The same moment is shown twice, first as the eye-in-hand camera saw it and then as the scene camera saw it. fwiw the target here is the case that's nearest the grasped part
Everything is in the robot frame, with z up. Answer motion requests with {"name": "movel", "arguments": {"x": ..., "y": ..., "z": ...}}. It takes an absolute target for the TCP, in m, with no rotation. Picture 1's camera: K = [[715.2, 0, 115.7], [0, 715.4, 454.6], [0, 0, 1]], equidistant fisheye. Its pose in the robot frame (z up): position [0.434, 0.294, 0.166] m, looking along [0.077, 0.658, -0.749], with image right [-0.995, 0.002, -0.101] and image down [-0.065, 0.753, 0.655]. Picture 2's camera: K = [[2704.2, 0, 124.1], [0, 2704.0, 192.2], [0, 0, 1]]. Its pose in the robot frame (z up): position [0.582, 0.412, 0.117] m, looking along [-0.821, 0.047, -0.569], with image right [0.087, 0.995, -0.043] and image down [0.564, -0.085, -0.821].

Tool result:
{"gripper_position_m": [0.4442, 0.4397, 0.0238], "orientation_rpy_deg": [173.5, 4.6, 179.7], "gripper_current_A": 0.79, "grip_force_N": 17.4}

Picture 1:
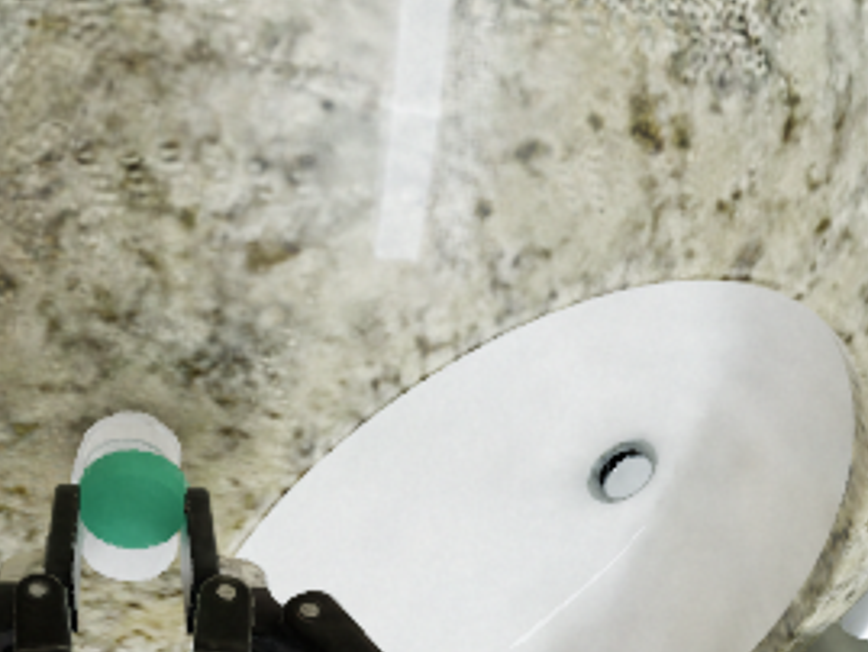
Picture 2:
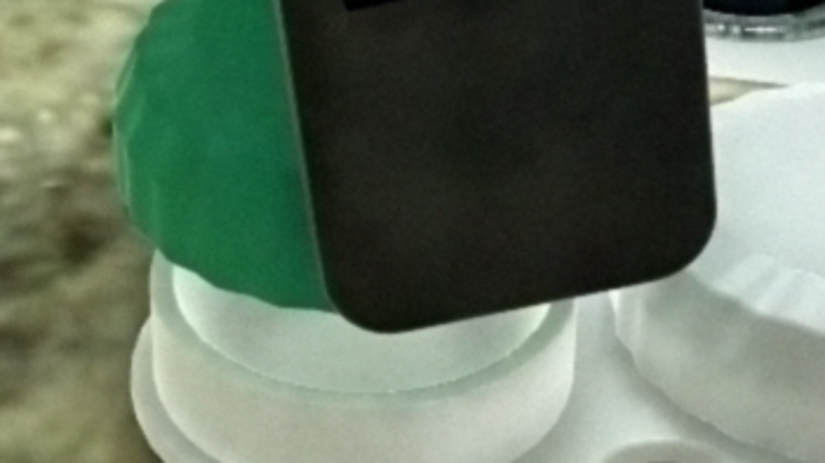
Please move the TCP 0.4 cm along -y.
{"name": "movel", "arguments": {"x": 0.4442, "y": 0.4357, "z": 0.0238}}
